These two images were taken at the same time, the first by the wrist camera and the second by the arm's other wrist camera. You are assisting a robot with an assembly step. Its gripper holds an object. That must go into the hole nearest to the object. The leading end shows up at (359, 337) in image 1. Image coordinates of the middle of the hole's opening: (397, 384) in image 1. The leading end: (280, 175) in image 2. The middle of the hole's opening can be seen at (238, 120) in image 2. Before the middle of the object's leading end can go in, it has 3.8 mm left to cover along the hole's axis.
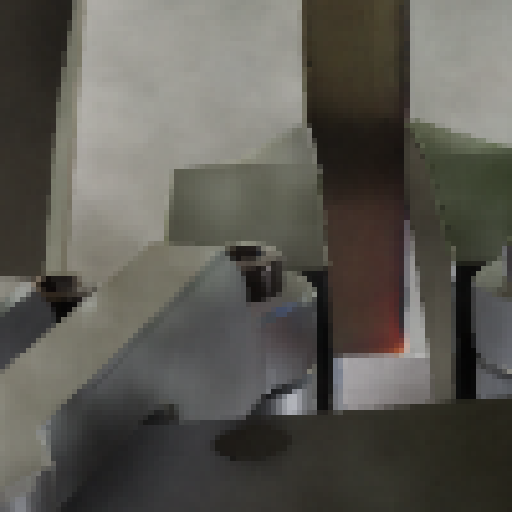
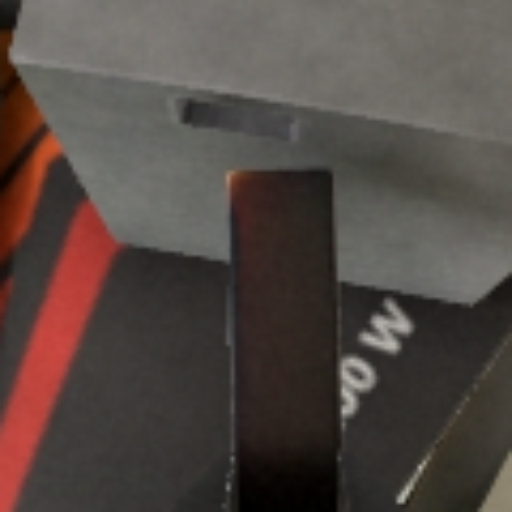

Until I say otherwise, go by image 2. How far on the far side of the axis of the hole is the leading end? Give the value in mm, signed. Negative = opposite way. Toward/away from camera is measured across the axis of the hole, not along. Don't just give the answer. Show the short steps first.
Image 2: leading end at (280, 175), hole at (238, 120)
Image 1: leading end at (359, 337), hole at (397, 384)
Let g be the gap along the axis, d the offset away from image 2's camera, and s the offset to the right in image 2
s ≈ 4.9 mm
In image 2 it looks 4.4 mm out along the axis: 0.95 g + 0.32 d - 0.01 s = 4.4
In image 1 it looks 3.5 mm out along the axis: 0.63 g + 0.75 d - 0.19 s = 3.5
Solving: g = 3.8 mm, d = 2.8 mm
Final answer: 2.8
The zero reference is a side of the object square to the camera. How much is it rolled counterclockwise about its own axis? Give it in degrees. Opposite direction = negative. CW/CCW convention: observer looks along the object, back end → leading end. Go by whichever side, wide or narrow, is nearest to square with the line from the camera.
-1
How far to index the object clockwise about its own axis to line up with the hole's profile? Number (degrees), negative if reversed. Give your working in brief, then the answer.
Across its leading end, its midline runs from (228, 176) to (332, 173)
Matched to the hole, that would run from (227, 176) to (332, 174)
So it's rolled about 1° counterclockwise
Final answer: 1
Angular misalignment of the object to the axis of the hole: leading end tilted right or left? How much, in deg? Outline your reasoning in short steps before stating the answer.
Leading end at (280, 175)
20 mm back along its center line: (285, 380)
If it were straight, that would be at (243, 377)
The difference has a component of 41.5 px right
At about 10.63 px/mm, that's 41.5 / 10.63 = 3.9 mm
Its back end leans asin(3.9 / 20) = 11° that way, so its leading end points left
Final answer: left, 11°
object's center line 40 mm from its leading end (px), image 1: (355, 74)
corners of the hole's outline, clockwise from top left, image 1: (341, 351), (449, 360), (452, 417), (343, 408)
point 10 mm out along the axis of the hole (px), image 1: (416, 327)
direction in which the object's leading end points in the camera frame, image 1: [0.05, 0.77, 0.64]
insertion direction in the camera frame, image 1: [-0.14, 0.76, 0.64]
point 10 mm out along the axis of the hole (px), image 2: (219, 220)
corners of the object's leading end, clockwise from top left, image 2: (226, 167), (334, 165), (331, 182), (229, 184)
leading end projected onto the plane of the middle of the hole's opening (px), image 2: (286, 138)
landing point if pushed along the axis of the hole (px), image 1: (352, 358)
